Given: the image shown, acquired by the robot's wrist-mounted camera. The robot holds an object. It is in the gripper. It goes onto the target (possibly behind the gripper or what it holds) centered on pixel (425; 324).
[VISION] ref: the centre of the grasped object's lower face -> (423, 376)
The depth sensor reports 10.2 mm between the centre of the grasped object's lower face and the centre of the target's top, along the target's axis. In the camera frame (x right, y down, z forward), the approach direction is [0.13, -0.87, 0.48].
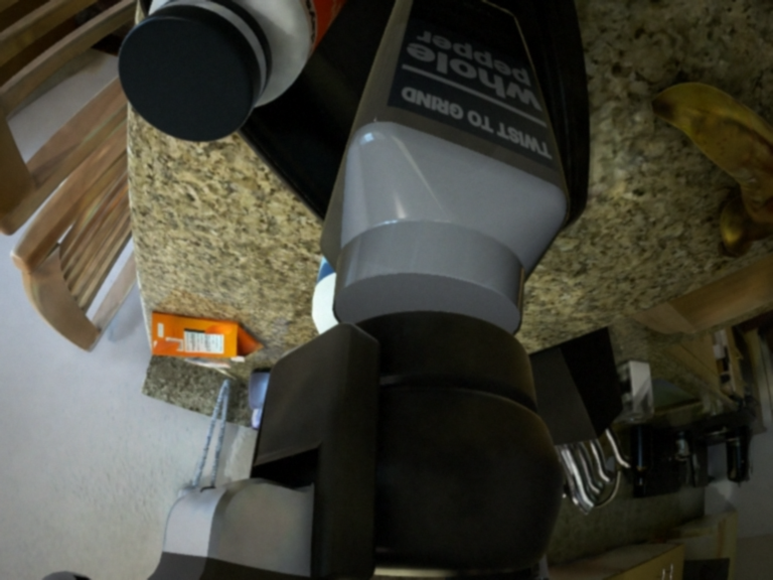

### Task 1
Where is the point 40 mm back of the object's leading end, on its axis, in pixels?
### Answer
(419, 561)
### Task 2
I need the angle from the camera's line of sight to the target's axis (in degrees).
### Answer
65.5 degrees
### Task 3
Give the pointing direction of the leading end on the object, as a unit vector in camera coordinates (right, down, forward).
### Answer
[0.06, -0.72, 0.69]
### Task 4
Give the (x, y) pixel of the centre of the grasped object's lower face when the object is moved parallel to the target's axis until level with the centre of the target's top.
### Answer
(427, 335)
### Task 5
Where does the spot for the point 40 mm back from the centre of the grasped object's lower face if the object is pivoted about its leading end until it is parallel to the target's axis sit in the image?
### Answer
(402, 557)
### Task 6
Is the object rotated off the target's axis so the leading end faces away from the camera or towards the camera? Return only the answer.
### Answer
away
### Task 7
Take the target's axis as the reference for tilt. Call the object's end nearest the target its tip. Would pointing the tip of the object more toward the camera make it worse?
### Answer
No
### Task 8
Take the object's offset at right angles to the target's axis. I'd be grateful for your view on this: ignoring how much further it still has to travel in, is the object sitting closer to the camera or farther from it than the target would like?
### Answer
farther
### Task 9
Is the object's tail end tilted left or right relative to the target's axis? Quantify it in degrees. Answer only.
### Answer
right, 4.3 degrees
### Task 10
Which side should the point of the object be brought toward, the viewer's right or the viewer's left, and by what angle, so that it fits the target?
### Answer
The viewer's right, 4.3°
